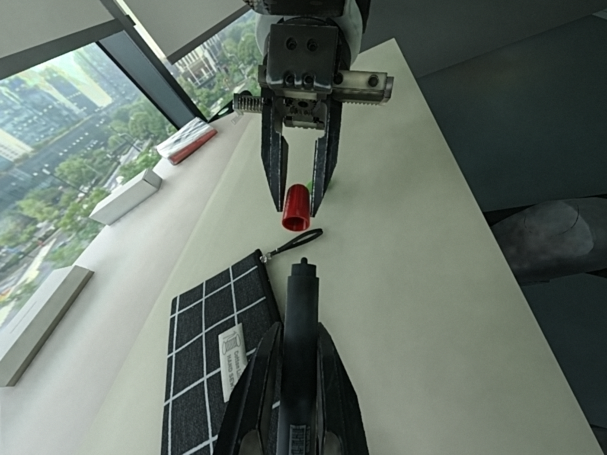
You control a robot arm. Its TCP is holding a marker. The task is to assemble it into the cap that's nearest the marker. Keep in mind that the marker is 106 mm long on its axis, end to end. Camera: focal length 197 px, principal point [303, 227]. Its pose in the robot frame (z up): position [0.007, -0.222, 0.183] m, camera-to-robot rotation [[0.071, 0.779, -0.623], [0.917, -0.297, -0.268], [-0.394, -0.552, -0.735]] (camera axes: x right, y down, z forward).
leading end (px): [304, 256]
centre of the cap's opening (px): [295, 224]
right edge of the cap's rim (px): [307, 224]
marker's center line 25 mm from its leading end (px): [302, 300]
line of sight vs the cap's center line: 54.6°
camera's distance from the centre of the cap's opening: 13.6 cm
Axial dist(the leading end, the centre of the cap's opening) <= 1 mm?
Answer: no
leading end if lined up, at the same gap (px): [293, 256]
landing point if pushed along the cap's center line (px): [305, 224]
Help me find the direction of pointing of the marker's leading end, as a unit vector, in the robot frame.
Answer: [-0.94, 0.23, 0.26]
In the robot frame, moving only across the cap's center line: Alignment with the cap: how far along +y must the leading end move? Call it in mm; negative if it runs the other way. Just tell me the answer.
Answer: -6
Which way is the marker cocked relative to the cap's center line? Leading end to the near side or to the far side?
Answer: near side
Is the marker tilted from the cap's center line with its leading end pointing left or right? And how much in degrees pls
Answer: 0.9° left
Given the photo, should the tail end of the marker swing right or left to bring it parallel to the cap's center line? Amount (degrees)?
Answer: 0.9° left
